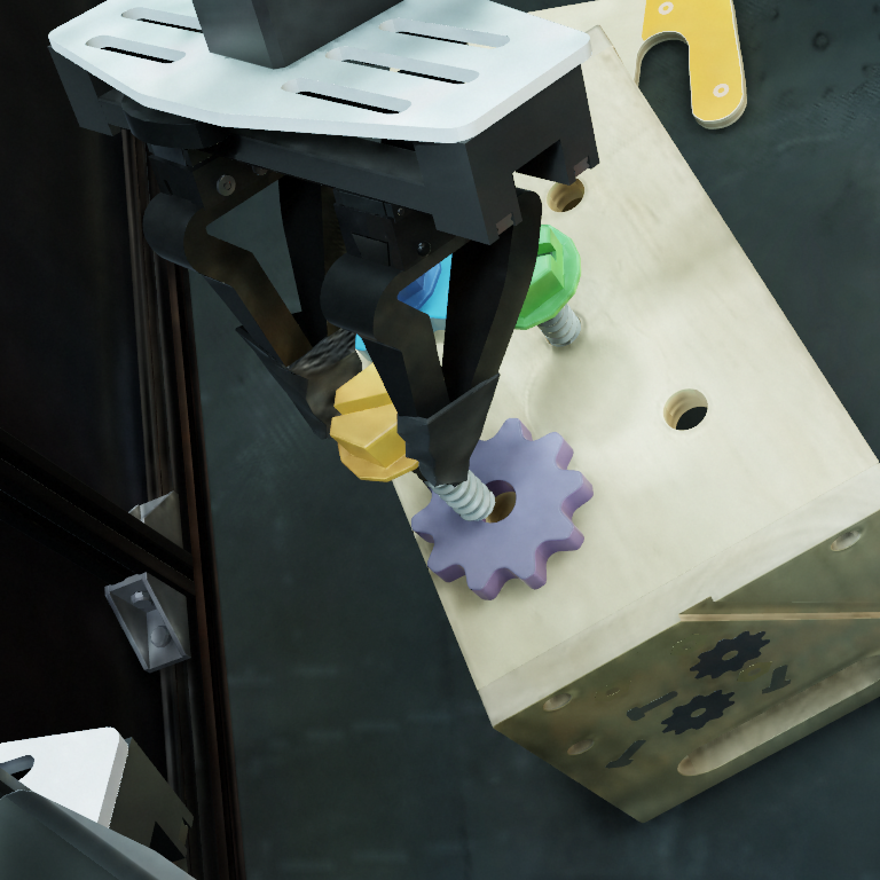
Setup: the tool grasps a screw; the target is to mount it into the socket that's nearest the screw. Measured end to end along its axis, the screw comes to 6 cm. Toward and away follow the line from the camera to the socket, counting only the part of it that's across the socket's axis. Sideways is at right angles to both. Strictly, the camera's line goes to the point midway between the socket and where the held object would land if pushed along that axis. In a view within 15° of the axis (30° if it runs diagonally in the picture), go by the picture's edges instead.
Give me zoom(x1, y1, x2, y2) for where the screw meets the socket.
zoom(420, 450, 540, 570)
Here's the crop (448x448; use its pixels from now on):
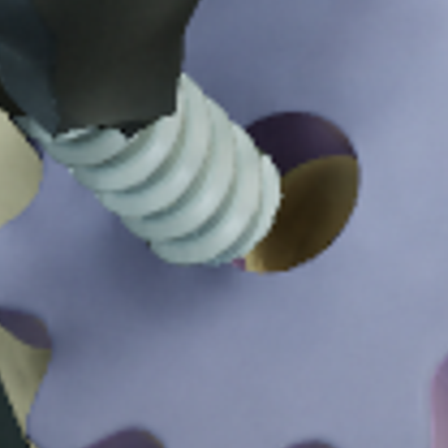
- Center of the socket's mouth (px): [278, 191]
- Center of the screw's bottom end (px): [219, 205]
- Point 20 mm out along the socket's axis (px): [169, 85]
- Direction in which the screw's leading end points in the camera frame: [0.49, 0.49, 0.72]
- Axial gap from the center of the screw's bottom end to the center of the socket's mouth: 2 mm
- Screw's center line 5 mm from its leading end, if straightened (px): [192, 180]
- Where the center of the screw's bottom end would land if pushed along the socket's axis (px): [230, 215]

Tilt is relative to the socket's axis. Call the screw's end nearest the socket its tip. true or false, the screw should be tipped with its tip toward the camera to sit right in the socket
false

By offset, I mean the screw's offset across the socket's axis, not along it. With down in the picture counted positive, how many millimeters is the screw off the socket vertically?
4 mm

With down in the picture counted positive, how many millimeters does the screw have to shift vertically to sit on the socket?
-4 mm

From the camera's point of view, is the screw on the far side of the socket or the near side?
The far side

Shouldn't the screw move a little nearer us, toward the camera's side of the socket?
Yes
